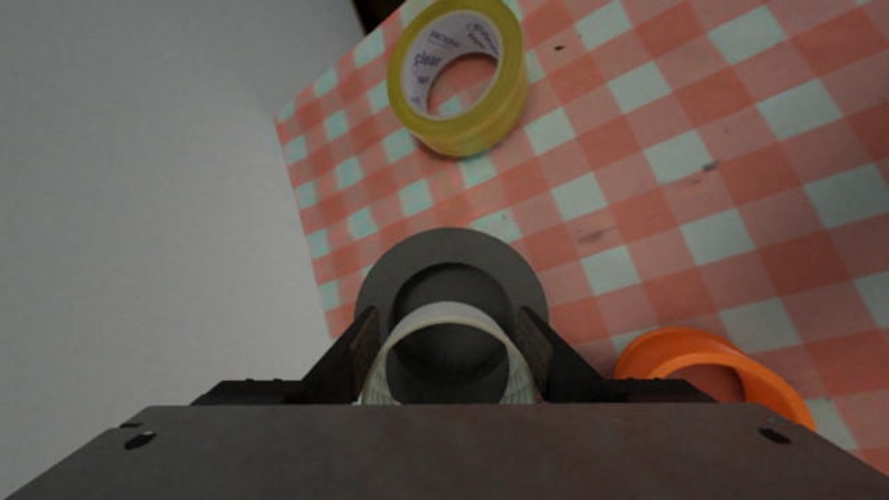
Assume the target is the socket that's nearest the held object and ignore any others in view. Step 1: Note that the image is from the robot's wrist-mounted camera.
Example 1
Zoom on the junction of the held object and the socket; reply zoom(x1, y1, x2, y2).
zoom(310, 180, 630, 500)
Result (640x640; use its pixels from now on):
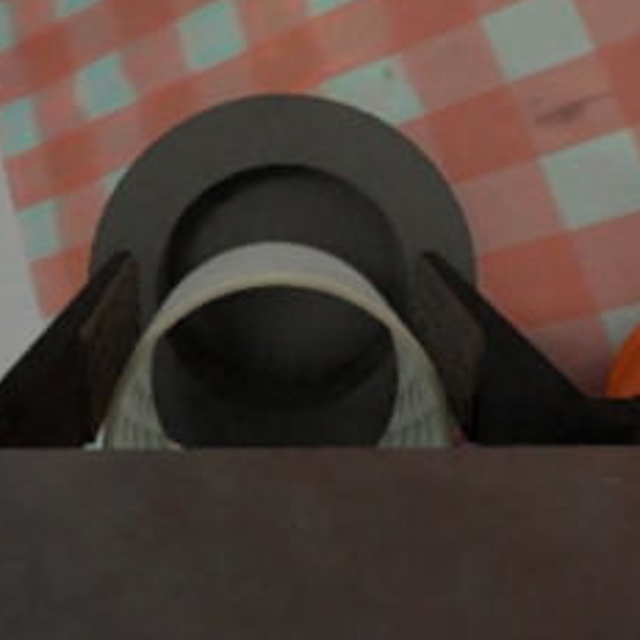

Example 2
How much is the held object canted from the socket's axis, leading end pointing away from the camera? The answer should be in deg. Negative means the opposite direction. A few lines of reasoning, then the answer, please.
Leading end at x=274, y=375
30 mm back along its center line: x=277, y=422
If it were straight, that would be at x=276, y=434
The difference has a component of 11.3 px nearer to the camera
At about 3.8 px/mm, that's 11.3 / 3.8 = 3.0 mm
Its rear end leans asin(3.0 / 30) = 6° that way, so its leading end points further from the camera
Final answer: 6

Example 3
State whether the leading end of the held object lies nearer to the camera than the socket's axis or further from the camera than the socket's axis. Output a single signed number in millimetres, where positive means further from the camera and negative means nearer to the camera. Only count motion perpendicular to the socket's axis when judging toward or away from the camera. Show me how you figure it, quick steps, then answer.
Leading end at x=274, y=375, socket at x=282, y=290
Gap along the axis ≈ 16.7 mm
Pushed straight in, it lands at x=274, y=351
Its miss has a component of 60.2 px further from the camera
Scale that way ≈ 2.94 px/mm
Offset = 60.2 / 2.94 = 20.5 mm
Final answer: 20.5

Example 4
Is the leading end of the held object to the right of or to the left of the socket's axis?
left

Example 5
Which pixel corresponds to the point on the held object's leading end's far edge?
x=282, y=509

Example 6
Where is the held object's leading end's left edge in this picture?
x=142, y=383

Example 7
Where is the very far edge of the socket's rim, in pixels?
x=289, y=412

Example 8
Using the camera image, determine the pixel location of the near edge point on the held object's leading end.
x=267, y=242

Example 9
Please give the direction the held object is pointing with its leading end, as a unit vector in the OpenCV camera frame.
[-0.01, 0.02, 1.00]
